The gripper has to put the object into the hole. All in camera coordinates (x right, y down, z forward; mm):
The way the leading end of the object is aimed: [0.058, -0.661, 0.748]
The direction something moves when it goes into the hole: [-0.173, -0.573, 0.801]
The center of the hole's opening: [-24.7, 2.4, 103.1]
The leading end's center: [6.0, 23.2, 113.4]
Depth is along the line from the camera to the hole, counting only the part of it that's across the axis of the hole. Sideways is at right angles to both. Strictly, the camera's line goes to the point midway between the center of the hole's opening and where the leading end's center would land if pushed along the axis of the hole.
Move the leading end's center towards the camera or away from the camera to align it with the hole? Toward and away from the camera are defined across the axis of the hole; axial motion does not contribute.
Towards
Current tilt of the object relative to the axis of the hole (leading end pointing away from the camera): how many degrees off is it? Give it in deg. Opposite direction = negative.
-5
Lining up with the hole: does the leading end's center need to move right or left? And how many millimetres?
28.0 mm left
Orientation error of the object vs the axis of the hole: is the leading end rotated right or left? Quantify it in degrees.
14° right
